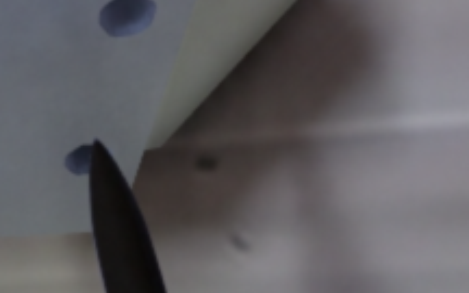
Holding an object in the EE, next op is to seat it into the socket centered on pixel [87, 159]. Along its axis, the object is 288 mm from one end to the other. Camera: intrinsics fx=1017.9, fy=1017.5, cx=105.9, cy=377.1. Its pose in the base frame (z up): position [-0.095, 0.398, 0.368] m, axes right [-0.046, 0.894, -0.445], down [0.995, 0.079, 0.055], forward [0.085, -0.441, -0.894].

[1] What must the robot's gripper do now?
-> Move the object 2.0 mm left and 12.7 mm farther from the camera. Then guide it straight in.
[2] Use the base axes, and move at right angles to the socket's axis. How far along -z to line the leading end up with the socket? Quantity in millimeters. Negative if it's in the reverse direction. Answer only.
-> 10.0
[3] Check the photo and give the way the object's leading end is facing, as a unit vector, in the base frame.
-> [-0.83, -0.44, -0.33]
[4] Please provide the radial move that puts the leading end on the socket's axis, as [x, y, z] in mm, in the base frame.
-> [6.4, -5.0, -10.0]
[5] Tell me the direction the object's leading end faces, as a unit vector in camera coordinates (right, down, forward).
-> [-0.21, -0.88, 0.42]
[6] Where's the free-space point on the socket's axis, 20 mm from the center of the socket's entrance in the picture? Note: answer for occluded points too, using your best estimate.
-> [110, 256]
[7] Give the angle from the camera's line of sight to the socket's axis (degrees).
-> 54°
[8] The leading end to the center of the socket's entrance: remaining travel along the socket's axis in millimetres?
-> 5.7 mm
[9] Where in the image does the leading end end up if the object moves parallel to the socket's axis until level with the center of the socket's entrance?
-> [88, 110]
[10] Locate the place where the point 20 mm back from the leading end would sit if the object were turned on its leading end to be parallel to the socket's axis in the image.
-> [120, 243]
